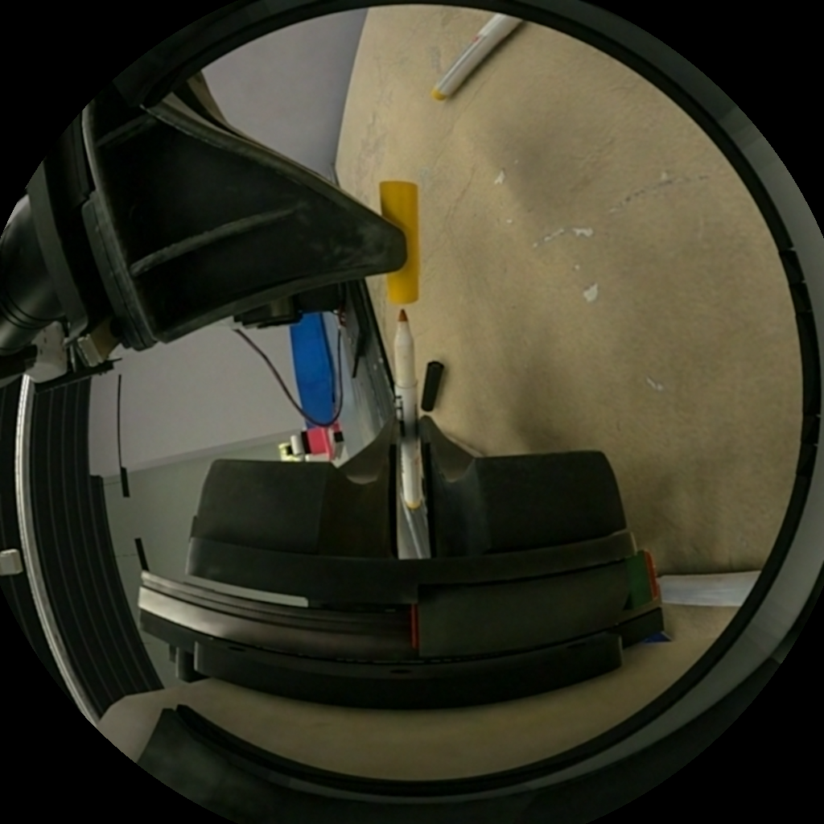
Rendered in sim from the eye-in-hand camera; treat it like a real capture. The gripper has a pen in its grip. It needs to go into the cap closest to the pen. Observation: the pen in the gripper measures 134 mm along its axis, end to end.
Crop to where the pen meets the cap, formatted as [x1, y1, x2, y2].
[330, 260, 440, 370]
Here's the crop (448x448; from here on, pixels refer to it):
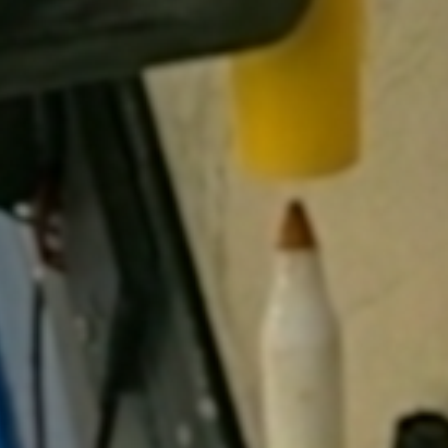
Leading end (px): (295, 199)
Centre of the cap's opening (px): (300, 158)
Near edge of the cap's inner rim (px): (301, 178)
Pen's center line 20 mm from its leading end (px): (305, 385)
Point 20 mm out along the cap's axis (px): (310, 354)
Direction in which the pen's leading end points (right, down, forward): [-0.03, -0.73, -0.68]
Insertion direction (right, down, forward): [-0.03, -0.74, -0.67]
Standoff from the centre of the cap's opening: 4.9 mm
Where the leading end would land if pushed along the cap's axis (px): (292, 149)
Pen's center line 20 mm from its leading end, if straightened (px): (305, 386)

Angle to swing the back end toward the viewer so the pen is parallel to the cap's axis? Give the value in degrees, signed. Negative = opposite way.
0.6

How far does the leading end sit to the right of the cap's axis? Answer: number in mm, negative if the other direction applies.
-0.6

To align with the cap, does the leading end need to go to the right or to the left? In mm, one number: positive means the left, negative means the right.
-0.6

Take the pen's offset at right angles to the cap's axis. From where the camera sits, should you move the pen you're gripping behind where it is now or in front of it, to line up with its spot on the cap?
In front
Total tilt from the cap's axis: 0.6°
